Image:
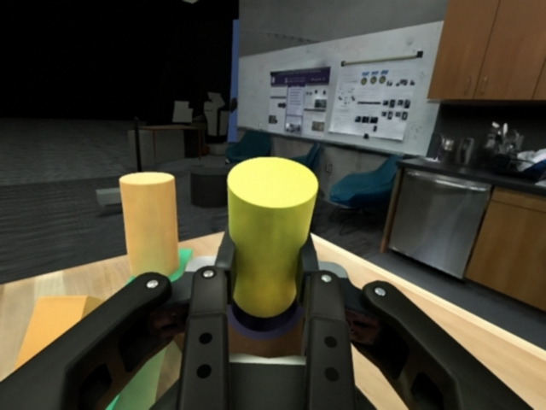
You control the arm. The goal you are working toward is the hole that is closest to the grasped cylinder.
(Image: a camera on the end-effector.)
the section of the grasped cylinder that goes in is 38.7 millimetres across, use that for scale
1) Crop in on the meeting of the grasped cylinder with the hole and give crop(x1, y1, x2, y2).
crop(160, 160, 380, 380)
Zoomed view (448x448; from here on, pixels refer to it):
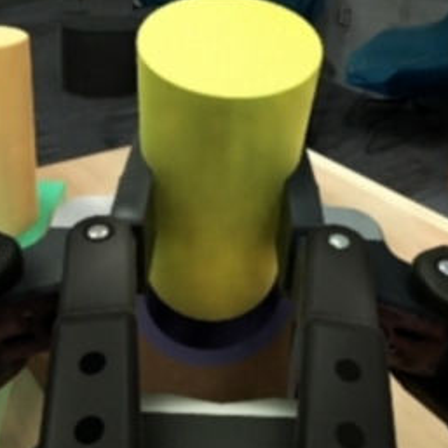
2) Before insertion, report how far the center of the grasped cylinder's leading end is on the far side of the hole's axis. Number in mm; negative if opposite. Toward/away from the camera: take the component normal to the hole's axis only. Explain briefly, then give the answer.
Leading end at [212, 258], hole at [213, 279]
Gap along the axis ≈ 6.7 mm
Pushed straight in, it lands at [214, 271]
Its miss has a component of 7.3 px away from the camera
Scale that way ≈ 2.98 px/mm
Offset = 7.3 / 2.98 = 2.4 mm
So: +2.4
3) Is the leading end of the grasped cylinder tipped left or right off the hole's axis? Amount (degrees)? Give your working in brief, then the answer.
Leading end at [212, 258]
50 mm back along its center line: [224, 131]
If it were straight, that would be at [193, 132]
The difference has a component of 30.5 px right
At about 4.32 px/mm, that's 30.5 / 4.32 = 7.1 mm
Its tail end leans asin(7.1 / 50) = 8° that way, so its leading end points left
So: left, 8°
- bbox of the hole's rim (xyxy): [143, 221, 283, 349]
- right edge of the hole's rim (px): [283, 266]
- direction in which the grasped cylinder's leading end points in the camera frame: [-0.07, 0.78, 0.62]
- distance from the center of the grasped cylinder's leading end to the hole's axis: 2.6 mm
